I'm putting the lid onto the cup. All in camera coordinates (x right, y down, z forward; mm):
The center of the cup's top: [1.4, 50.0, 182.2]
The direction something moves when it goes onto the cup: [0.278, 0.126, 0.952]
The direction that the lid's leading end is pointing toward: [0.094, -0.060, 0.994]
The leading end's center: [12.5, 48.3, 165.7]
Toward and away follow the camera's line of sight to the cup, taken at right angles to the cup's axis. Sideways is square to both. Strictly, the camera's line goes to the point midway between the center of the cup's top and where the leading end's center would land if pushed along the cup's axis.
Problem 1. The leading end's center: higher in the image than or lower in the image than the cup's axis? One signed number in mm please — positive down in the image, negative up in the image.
8.3
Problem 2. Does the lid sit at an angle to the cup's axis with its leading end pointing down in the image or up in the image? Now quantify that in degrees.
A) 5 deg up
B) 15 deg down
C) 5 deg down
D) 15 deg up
D
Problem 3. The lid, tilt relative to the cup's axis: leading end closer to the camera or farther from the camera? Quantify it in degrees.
Farther, 3 deg
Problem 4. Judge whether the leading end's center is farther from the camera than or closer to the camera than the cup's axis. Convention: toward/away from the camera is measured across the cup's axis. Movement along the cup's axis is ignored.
Closer
